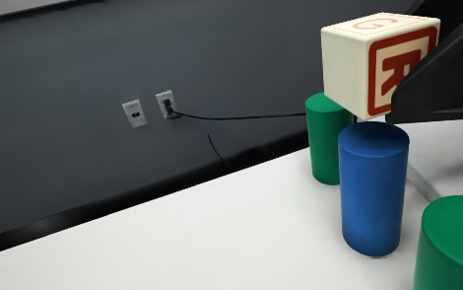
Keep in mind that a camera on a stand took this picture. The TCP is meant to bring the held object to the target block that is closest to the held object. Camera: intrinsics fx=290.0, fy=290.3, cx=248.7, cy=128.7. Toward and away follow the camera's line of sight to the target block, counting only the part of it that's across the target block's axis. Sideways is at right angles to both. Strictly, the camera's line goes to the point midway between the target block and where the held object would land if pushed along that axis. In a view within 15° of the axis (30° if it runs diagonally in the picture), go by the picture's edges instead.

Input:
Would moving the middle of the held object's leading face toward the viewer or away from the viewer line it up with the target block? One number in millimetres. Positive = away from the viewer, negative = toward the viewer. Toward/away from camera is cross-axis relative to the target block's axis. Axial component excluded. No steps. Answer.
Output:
0.1
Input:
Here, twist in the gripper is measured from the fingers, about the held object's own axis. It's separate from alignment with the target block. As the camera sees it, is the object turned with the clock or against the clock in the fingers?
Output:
against
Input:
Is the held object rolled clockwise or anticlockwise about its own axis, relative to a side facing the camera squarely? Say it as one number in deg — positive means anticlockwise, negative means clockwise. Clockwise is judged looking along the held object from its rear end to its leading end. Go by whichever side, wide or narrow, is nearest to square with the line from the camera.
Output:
35
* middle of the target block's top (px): [372, 136]
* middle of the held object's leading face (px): [372, 98]
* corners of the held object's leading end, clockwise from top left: [323, 95], [379, 79], [432, 101], [364, 122]
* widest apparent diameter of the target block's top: 72 px
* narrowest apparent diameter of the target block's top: 35 px
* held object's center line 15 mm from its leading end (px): [372, 62]
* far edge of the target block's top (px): [372, 120]
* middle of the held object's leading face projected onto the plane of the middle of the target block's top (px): [371, 136]
